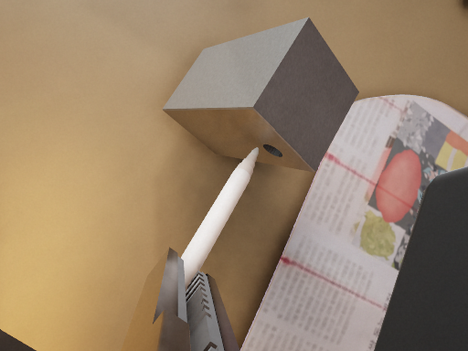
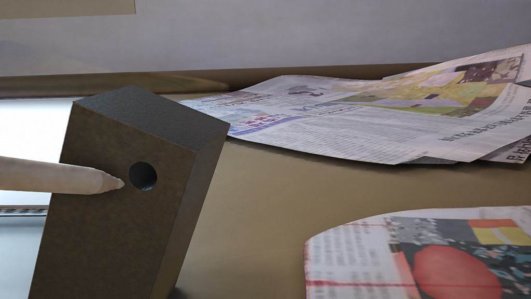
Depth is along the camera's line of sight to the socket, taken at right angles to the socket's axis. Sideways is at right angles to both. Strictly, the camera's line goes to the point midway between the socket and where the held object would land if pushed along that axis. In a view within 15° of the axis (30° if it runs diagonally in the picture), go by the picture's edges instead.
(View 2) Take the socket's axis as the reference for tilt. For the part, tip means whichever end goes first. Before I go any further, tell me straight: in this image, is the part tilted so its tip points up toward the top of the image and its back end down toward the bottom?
No
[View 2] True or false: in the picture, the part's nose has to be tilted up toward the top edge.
True
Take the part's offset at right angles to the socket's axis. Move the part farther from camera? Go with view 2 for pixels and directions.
No
